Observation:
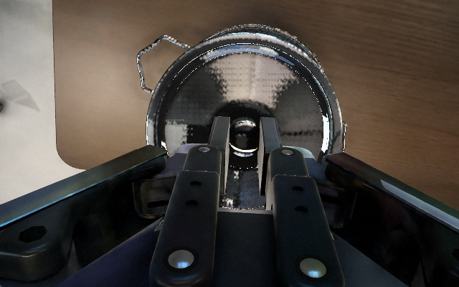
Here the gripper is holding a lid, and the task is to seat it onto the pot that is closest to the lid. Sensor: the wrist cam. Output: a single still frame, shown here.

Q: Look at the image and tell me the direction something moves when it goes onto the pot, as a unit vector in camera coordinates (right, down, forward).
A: [-0.05, -0.39, 0.92]

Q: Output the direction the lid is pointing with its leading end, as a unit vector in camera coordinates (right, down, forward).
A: [0.01, -0.20, 0.98]

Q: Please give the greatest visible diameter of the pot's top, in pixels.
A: 163 px

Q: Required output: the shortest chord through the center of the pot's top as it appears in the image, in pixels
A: 155 px

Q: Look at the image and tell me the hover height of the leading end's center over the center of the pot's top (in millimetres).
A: 38.3 mm

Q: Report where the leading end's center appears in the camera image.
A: (243, 134)

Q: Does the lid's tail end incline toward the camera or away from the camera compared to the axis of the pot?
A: Toward

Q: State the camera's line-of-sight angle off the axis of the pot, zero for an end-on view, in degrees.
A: 18°

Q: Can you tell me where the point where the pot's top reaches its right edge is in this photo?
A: (329, 86)

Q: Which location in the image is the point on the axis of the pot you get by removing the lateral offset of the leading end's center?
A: (257, 132)

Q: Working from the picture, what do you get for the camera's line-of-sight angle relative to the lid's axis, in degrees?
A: 10°

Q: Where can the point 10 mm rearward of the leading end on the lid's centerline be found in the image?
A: (244, 138)

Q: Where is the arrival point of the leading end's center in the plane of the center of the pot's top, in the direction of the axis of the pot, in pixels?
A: (238, 111)

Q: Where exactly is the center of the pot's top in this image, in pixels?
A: (249, 110)

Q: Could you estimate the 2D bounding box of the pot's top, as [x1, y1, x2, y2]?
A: [168, 24, 330, 181]

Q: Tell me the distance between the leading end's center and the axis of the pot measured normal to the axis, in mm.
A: 7.0 mm
